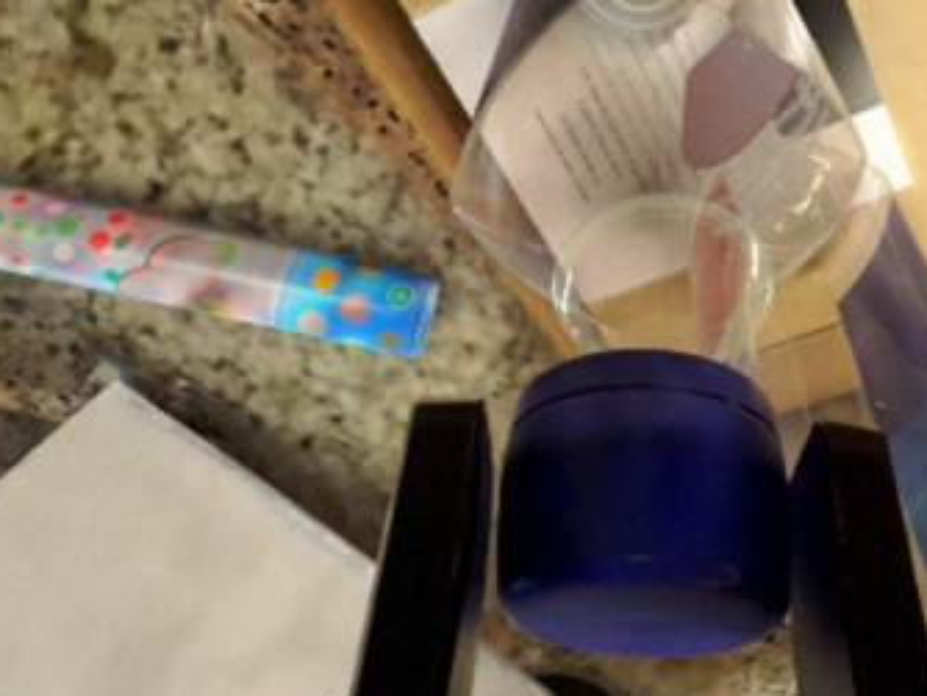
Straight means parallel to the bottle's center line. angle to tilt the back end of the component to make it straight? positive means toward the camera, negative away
+17°

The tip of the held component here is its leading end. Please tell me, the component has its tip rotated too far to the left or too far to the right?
Too far to the right.

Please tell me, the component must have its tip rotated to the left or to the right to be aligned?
To the left.

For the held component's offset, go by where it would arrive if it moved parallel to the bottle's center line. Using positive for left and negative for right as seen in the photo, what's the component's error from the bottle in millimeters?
+3 mm

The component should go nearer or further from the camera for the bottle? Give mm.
Further, 4 mm.
